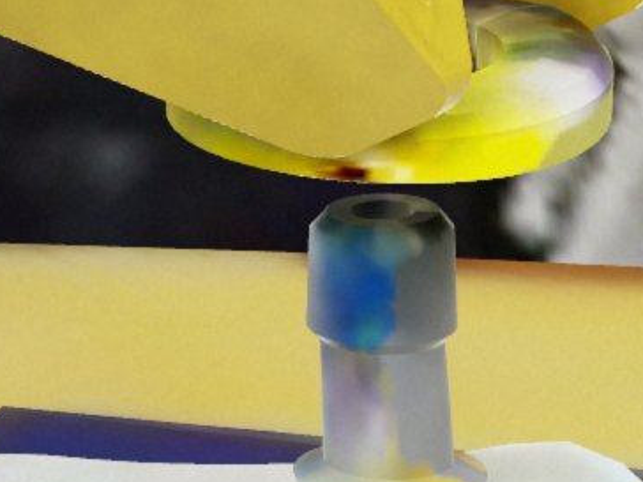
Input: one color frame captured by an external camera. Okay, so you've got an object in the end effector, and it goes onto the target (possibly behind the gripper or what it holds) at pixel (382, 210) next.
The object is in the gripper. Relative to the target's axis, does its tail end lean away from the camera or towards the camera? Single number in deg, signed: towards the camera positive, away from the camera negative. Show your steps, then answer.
If it were straight, the object would be seen about 73° from end-on
It's seen about 72° from end-on
Its tail end leans 73 - 72 = 1° towards the camera, so its lower end points away from the camera
Answer: +1

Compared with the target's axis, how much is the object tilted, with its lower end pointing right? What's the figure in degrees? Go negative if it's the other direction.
-1

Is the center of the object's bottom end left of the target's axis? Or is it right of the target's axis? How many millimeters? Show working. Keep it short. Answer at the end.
Lower end at (393, 113), target at (382, 210)
Gap along the axis ≈ 9.3 mm
Pushed straight on, it lands at (394, 222)
Its miss has a component of 11.6 px right
Scale that way ≈ 12.25 px/mm
Offset = 11.6 / 12.25 = 0.9 mm
Answer: right, 0.9 mm

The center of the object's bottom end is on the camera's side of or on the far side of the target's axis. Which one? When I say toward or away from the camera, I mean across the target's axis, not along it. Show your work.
Lower end at (393, 113), target at (382, 210)
Gap along the axis ≈ 9.3 mm
Pushed straight on, it lands at (394, 222)
Its miss has a component of 12.6 px towards the camera
Scale that way ≈ 3.81 px/mm
Offset = 12.6 / 3.81 = 3.3 mm
Answer: camera's side

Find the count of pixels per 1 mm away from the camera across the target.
3.8
